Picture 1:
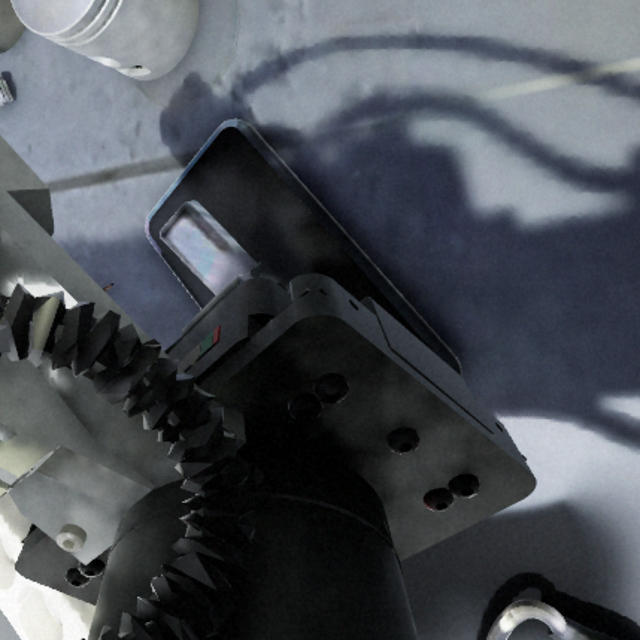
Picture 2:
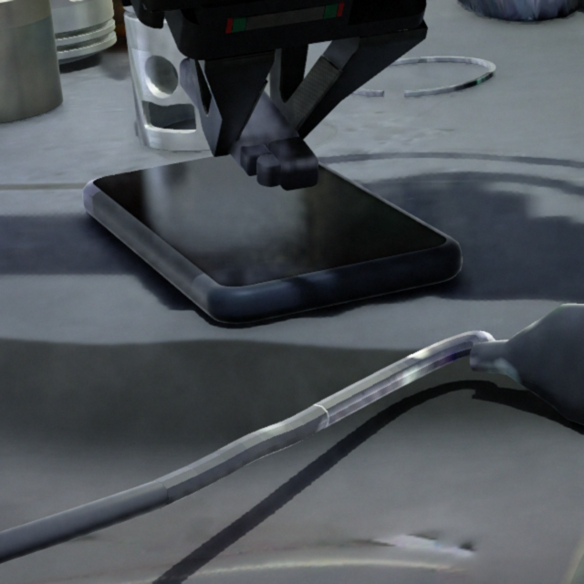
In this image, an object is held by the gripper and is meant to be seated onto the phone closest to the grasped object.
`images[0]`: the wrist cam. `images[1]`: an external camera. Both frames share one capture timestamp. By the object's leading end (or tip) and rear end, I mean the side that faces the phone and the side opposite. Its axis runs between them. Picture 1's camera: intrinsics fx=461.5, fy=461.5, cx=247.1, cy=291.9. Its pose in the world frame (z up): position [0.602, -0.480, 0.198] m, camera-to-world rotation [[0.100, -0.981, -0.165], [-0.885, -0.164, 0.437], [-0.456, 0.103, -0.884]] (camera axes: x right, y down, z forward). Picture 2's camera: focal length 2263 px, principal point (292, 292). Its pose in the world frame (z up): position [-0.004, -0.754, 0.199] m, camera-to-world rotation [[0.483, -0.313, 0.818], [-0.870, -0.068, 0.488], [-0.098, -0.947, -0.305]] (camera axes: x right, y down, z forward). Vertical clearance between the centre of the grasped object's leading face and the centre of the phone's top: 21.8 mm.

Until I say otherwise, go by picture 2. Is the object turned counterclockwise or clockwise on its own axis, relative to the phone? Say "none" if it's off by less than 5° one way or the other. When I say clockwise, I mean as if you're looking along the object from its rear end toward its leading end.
none
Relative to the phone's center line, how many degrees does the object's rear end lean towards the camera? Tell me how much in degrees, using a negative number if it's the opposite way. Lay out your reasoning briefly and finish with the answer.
Leading end at (246, 135)
10 mm back along its center line: (246, 106)
If it were straight, that would be at (242, 104)
The difference has a component of 1.8 px closer to the camera
At about 0.74 px/mm, that's 1.8 / 0.74 = 2.4 mm
Its rear end leans asin(2.4 / 10) = 14° that way, so its leading end points farther from the camera
Answer: 14
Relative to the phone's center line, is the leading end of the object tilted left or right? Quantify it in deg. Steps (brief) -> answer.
Leading end at (246, 135)
10 mm back along its center line: (246, 106)
If it were straight, that would be at (242, 104)
The difference has a component of 3.1 px right
At about 3.26 px/mm, that's 3.1 / 3.26 = 1.0 mm
Its rear end leans asin(1.0 / 10) = 6° that way, so its leading end points left
Answer: Left, 6°
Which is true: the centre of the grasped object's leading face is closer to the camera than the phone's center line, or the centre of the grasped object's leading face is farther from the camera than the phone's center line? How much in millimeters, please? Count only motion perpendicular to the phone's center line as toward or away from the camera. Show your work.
Picture 2: leading end at (246, 135), phone at (256, 208)
Picture 1: leading end at (248, 283), phone at (277, 291)
Let g be the gap along the axis, d the offset away from picture 2's camera, and s the offset to the right in picture 2
s ≈ -0.9 mm
In picture 2 it looks 22.6 mm out along the axis: 0.96 g + 0.27 d = 22.6
In picture 1 it looks -6.0 mm across the axis (down is positive): -0.99 d - 0.16 s = -6.0
Solving: g = 21.8 mm, d = 6.2 mm
Answer: Farther, 6.2 mm
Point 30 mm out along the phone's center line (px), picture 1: (246, 299)
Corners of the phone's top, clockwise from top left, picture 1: (230, 110), (469, 381), (325, 475), (137, 226)
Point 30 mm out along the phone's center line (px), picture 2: (246, 114)
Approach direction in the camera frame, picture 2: [0.10, 0.95, 0.31]
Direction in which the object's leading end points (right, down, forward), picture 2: [-0.01, 0.85, 0.52]
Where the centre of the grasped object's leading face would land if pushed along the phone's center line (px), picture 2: (253, 203)
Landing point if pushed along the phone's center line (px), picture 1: (270, 279)
